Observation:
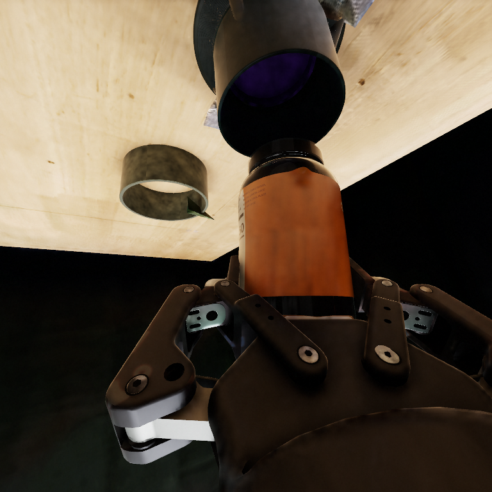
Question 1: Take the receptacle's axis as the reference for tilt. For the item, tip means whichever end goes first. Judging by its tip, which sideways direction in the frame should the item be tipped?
Left

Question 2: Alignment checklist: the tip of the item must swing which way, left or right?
left

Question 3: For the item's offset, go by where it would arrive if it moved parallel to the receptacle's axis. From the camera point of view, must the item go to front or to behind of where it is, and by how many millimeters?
To front, 31 mm

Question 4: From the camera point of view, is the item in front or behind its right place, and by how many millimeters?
Behind, 31 mm

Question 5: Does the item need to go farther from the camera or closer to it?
Closer to the camera, by 31 mm.
